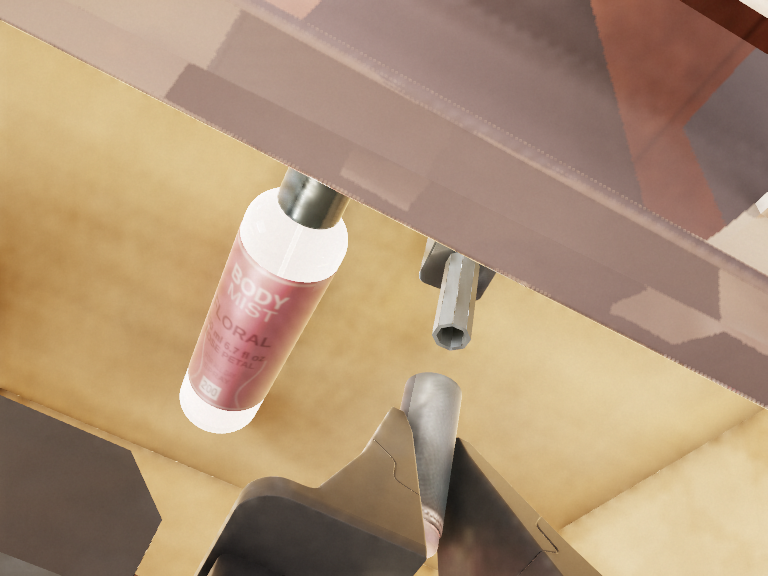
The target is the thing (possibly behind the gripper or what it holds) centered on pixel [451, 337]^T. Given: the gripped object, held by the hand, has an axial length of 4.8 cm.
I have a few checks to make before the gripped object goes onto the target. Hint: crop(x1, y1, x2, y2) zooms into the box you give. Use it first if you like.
crop(340, 270, 590, 520)
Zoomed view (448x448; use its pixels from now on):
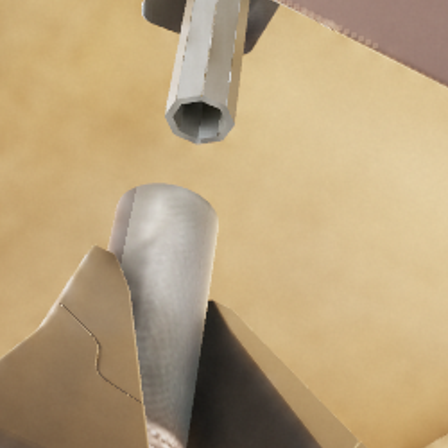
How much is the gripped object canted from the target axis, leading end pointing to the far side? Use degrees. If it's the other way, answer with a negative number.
-1
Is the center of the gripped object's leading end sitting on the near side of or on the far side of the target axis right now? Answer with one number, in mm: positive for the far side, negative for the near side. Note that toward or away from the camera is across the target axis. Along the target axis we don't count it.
-1.7
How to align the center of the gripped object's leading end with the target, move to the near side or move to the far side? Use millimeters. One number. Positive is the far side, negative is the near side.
1.7
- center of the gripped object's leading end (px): [167, 217]
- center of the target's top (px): [199, 120]
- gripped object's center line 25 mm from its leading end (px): [143, 349]
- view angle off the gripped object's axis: 52°
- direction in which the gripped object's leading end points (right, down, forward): [0.20, -0.65, 0.73]
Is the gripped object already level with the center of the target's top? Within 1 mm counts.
no
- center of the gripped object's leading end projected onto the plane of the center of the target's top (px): [185, 111]
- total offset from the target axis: 3.3 mm
